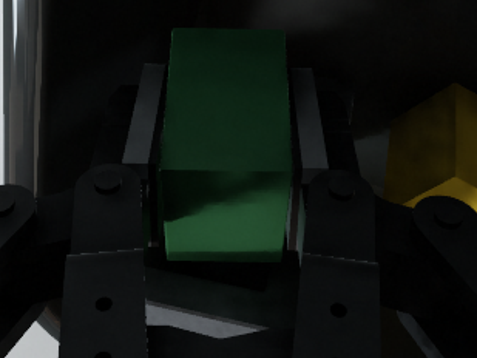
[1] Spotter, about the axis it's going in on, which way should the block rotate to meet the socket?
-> Clockwise
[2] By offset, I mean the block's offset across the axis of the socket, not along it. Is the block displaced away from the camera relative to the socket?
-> Yes
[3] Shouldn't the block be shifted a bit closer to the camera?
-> Yes
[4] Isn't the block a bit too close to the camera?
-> No
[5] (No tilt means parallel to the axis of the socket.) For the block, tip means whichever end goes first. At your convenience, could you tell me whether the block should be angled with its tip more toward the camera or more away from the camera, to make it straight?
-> Toward
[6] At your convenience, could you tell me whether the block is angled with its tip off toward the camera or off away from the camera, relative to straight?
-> Away
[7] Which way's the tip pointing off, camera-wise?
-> Away from the camera.
